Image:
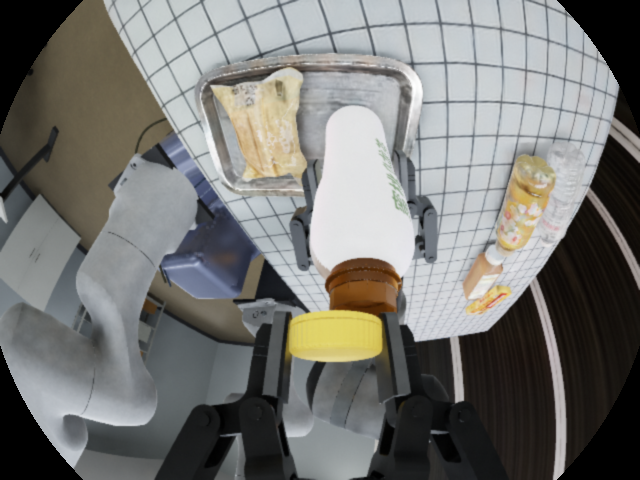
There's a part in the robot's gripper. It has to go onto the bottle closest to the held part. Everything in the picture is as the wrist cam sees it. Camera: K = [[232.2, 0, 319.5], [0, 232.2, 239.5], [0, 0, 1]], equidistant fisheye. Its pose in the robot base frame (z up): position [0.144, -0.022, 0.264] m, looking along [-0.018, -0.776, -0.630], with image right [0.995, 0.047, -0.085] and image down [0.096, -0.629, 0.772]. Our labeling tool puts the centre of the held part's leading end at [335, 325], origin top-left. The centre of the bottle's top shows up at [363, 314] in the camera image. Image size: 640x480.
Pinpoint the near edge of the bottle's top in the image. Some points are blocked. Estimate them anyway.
[365, 300]
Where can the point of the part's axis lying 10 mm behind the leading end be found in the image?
[335, 347]
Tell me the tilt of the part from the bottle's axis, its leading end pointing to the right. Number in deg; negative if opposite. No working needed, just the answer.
-3
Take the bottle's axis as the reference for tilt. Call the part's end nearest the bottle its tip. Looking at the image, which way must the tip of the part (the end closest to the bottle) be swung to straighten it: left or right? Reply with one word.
right
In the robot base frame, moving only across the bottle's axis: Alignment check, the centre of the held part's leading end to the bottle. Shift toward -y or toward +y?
-y
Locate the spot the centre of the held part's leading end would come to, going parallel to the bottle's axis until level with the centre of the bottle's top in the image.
[336, 305]
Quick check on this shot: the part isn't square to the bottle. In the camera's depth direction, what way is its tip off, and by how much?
Toward the camera, 2°
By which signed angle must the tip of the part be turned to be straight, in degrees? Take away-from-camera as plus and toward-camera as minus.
+2°
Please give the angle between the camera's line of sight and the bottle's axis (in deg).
69
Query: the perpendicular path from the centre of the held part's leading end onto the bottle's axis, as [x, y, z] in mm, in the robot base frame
[14.3, -9.1, 0.0]
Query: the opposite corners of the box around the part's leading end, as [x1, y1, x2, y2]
[289, 309, 381, 336]
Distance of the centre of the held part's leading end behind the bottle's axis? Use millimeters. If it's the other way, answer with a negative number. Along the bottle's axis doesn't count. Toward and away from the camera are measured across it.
-11.1
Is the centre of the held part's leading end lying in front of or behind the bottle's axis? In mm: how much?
11.1 mm in front
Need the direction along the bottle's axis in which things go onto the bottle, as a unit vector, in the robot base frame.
[0.00, 0.00, -1.00]
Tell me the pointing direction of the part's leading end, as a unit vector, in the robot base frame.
[-0.06, 0.02, -1.00]
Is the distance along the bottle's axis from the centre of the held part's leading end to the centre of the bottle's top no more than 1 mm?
No
